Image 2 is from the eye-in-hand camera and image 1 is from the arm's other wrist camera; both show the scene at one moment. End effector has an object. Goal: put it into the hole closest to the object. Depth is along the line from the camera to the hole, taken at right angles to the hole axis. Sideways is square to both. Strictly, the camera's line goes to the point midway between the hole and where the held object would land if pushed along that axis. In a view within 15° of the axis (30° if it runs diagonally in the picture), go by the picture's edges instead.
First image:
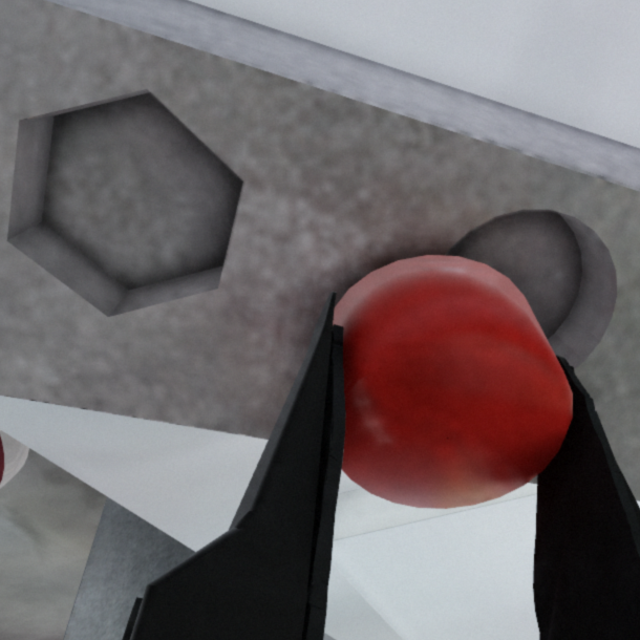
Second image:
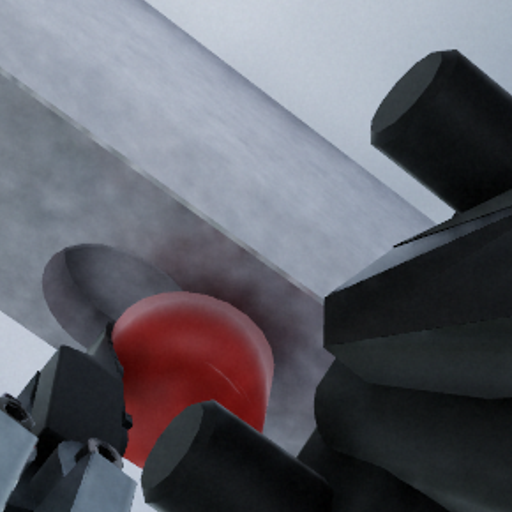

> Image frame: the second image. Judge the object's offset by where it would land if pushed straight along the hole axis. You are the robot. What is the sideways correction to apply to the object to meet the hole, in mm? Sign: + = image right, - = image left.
-17 mm
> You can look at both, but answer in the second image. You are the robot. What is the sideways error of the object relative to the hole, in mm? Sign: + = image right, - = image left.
+17 mm
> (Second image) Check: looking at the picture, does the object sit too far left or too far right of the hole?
Too far right
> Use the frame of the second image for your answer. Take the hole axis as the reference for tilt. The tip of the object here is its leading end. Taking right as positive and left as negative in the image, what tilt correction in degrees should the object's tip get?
5.7°
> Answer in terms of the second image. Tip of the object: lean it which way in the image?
Right
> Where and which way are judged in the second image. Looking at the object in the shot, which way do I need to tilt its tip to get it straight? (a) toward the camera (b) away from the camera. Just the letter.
a
